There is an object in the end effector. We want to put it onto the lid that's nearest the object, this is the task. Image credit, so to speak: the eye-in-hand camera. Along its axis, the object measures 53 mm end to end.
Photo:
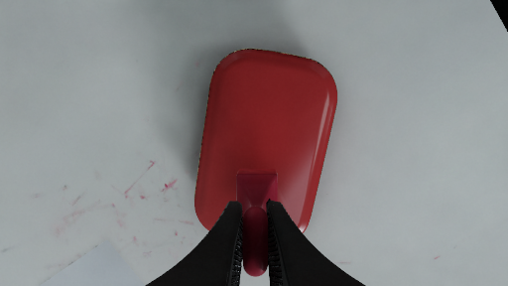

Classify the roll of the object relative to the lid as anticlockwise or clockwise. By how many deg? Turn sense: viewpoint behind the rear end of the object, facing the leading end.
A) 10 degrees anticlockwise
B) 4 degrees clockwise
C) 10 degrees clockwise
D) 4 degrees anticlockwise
A
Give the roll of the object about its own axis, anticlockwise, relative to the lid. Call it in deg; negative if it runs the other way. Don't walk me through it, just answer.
10
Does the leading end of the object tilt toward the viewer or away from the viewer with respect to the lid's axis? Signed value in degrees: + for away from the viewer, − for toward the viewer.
5
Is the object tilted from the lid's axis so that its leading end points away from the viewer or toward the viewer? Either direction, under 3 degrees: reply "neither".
away
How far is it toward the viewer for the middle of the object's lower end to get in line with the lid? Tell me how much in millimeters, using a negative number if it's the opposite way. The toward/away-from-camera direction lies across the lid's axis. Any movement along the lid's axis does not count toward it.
21.0
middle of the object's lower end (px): (257, 203)
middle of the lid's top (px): (261, 156)
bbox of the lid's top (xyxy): [202, 61, 325, 238]
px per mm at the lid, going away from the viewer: 1.5
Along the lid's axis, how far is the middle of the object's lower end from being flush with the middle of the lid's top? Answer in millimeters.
Can't tell exactly when looking along the axis: about 13 to 32 mm. A look from the side would help.
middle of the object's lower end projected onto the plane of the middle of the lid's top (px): (259, 186)
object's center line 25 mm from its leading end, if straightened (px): (255, 224)
